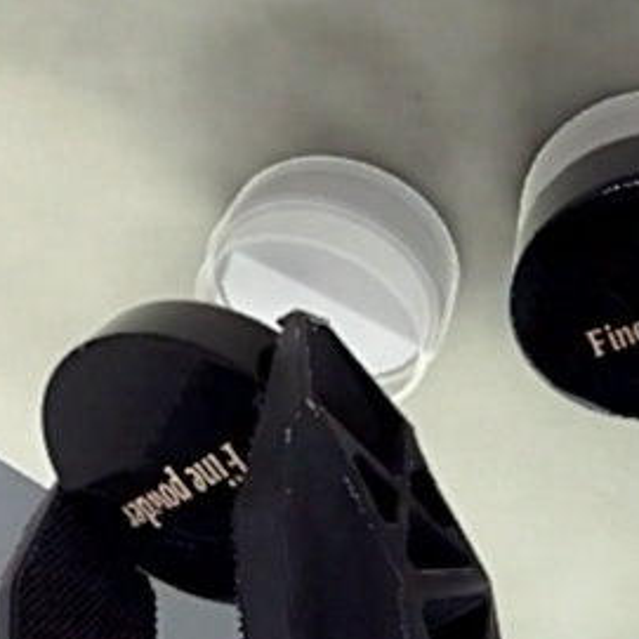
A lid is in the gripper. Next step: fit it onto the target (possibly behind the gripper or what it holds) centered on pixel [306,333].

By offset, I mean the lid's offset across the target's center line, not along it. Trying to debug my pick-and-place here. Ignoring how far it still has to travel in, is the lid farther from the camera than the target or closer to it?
Closer

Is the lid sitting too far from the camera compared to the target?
No

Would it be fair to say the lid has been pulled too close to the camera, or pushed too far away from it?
pulled

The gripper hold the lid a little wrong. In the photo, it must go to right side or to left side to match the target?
Right side

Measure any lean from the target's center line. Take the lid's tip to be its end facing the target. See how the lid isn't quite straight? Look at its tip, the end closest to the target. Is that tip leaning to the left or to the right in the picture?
Right

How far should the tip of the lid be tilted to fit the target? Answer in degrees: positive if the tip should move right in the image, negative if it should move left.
-5.8°

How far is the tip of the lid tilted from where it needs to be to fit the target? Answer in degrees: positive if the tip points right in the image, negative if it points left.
+5.8°

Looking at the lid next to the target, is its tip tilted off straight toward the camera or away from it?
Its tip is tilted off away from the camera.

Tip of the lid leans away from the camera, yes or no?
Yes

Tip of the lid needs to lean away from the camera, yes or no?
No
